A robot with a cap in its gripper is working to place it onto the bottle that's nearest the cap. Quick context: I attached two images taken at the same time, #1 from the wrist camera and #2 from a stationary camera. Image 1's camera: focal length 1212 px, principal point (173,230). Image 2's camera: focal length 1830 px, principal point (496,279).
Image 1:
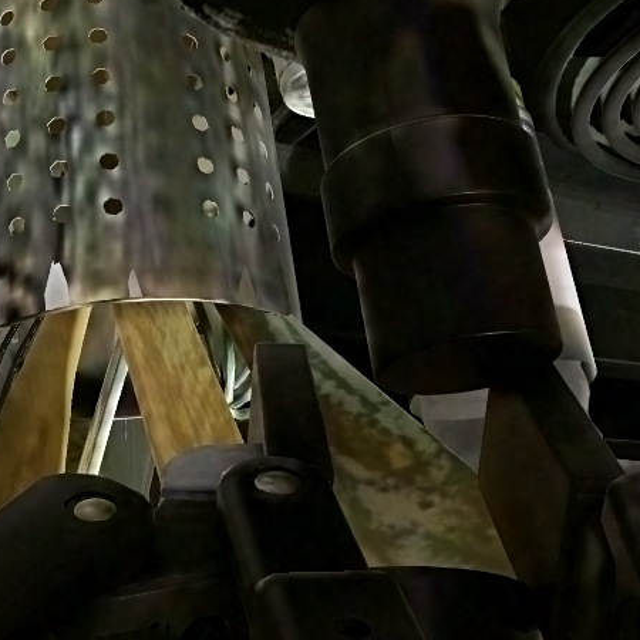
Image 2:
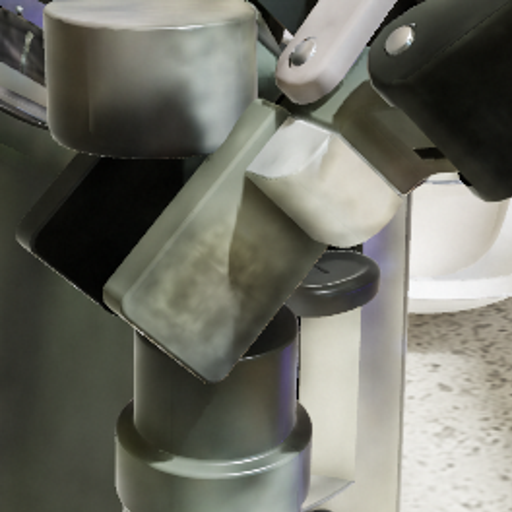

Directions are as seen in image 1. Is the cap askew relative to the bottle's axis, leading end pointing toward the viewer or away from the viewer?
away
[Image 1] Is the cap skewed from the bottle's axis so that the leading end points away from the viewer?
yes
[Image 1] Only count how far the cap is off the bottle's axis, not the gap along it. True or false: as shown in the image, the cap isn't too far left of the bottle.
False
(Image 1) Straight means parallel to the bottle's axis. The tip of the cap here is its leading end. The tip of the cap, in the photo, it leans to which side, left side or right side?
right
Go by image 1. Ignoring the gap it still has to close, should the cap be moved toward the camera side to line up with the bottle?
Yes
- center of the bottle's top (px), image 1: (468,367)
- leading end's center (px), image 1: (411,590)
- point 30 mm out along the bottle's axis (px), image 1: (519,604)
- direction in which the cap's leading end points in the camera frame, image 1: [0.04, -0.89, 0.46]
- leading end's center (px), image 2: (153,135)
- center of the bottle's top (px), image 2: (217,320)
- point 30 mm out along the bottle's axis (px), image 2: (221,135)
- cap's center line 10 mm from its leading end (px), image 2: (152,68)
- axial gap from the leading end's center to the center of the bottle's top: 26.5 mm
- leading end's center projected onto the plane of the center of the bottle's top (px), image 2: (153,295)
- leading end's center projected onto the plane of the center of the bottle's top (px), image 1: (375,387)
